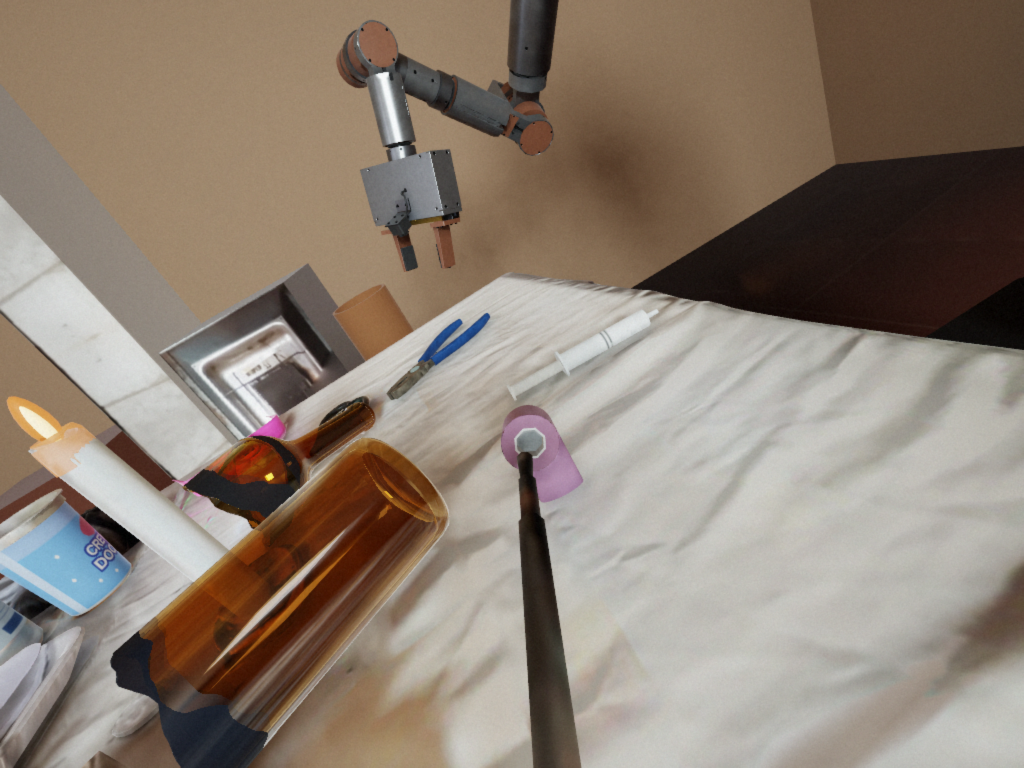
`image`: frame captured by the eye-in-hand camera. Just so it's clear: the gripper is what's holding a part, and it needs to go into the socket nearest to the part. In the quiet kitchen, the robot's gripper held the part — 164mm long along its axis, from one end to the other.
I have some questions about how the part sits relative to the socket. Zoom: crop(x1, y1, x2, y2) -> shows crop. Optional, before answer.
crop(460, 410, 560, 510)
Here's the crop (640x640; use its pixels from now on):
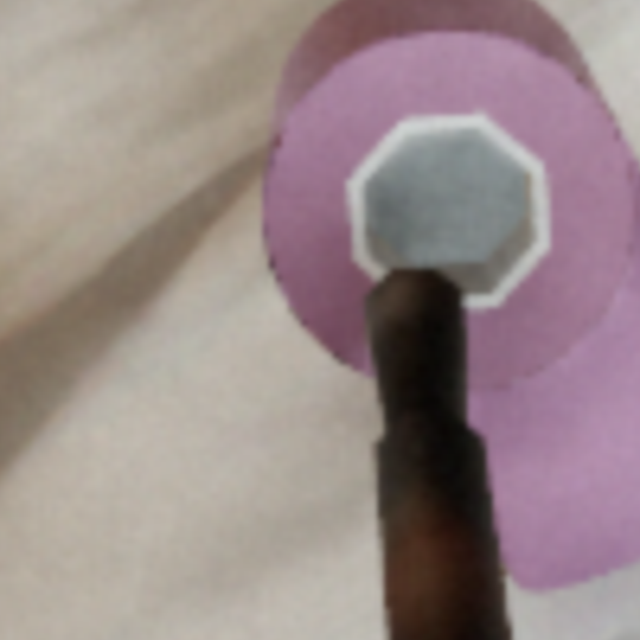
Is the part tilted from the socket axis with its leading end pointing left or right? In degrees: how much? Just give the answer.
left, 1°
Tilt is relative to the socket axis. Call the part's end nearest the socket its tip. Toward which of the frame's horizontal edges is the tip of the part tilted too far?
Toward the top edge
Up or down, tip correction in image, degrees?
Down 13°
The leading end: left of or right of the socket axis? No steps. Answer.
left
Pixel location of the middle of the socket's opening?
(449, 213)
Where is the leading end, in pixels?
(413, 305)
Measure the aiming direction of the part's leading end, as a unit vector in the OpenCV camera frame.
[-0.02, -0.31, 0.95]
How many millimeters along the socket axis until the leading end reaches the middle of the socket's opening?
Can't tell exactly from nearly end-on: about 16 to 39 mm. A side view would settle it.
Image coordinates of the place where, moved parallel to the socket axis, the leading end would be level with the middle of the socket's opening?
(405, 219)
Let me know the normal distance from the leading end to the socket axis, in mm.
3.2 mm
